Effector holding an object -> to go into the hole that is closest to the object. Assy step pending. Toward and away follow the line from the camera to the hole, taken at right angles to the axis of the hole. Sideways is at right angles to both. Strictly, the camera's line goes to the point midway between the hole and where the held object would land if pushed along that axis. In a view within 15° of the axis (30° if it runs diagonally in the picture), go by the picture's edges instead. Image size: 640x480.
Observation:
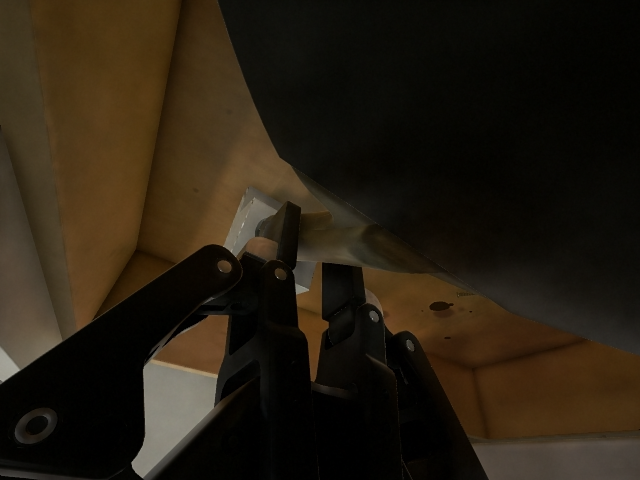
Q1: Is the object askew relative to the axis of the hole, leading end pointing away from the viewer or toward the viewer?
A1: away
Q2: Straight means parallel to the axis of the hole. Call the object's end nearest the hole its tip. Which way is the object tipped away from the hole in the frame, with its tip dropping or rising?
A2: rising
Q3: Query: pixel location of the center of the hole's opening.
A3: x=281, y=240
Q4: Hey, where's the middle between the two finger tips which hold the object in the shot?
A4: x=313, y=232
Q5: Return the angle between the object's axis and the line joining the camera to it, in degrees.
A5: 22°
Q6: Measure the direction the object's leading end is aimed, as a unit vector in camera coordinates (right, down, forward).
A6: [-0.49, -0.01, 0.87]
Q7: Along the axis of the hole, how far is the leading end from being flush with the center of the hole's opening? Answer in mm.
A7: 4.5 mm
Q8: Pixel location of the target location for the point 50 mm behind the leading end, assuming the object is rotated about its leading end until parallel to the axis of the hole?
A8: x=337, y=204
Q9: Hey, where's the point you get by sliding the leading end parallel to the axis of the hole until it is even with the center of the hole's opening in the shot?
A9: x=281, y=240
